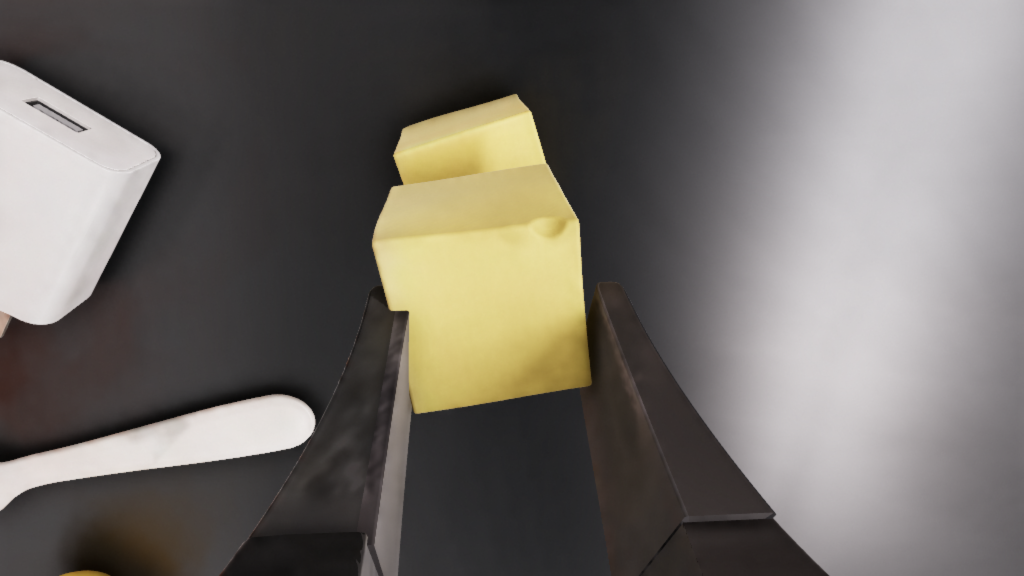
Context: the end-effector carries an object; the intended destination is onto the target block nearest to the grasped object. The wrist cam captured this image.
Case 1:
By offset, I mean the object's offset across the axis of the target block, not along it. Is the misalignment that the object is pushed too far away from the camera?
Yes
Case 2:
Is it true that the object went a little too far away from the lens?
Yes
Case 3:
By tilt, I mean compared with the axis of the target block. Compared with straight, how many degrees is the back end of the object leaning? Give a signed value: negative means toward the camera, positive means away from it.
+3°
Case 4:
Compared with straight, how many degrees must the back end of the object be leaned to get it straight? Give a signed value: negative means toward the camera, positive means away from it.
-3°
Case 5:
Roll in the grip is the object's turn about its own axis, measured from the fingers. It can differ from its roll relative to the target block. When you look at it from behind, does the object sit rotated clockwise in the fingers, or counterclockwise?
counterclockwise
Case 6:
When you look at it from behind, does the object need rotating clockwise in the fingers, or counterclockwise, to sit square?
clockwise
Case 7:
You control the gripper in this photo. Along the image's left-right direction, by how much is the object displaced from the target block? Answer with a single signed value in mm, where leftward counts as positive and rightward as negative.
+1 mm
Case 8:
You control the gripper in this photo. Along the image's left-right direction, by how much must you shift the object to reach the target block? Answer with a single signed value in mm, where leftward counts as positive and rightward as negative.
-1 mm
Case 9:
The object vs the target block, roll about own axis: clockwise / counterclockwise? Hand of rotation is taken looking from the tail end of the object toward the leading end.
Clockwise
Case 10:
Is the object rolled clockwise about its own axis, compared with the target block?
Yes
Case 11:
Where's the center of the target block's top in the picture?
(483, 200)
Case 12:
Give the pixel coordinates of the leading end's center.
(482, 248)
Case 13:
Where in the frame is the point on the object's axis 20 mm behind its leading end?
(486, 287)
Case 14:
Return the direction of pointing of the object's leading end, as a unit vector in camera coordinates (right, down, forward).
[-0.08, -0.43, 0.90]
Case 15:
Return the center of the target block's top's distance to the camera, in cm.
15.0 cm
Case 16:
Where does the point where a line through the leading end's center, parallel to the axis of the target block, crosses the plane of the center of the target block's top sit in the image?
(480, 226)
